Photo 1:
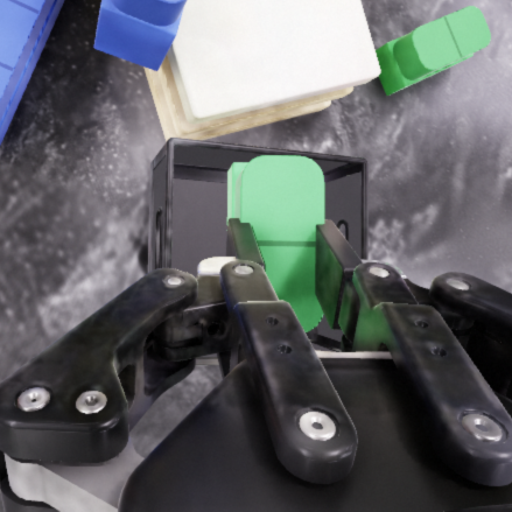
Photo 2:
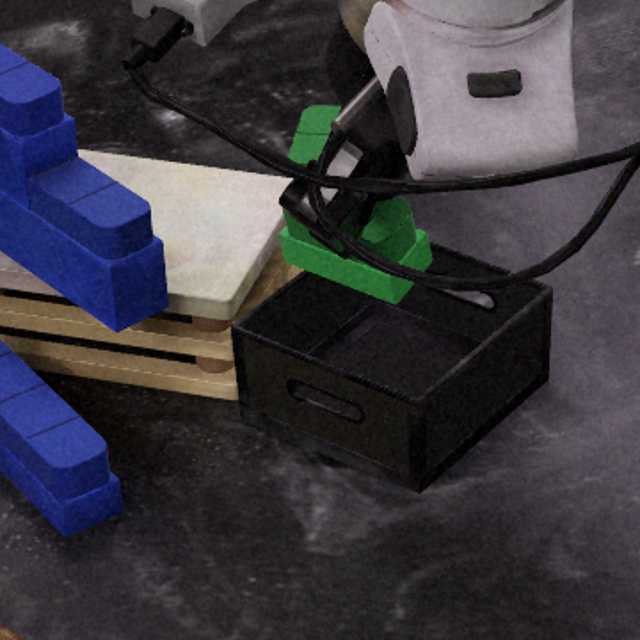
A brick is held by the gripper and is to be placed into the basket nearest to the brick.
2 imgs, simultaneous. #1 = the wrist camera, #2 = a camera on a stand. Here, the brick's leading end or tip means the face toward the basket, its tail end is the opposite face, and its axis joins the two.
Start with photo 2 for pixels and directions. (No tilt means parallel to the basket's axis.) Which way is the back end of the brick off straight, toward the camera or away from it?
Toward the camera, by 12°.
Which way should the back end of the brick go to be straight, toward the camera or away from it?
Away from the camera, by 12°.
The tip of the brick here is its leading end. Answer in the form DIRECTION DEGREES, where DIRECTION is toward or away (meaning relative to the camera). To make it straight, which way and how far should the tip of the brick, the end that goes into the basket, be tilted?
toward 12
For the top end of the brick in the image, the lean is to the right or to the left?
left
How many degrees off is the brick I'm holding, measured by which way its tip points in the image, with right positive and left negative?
8°
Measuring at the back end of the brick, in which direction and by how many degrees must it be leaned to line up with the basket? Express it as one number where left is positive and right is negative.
-8°
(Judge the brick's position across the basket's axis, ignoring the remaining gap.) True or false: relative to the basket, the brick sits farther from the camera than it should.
False
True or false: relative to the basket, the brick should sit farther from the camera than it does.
True
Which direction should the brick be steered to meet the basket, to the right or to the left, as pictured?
It should be steered to the right.
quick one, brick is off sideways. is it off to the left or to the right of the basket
to the left
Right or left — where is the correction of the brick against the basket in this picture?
Right
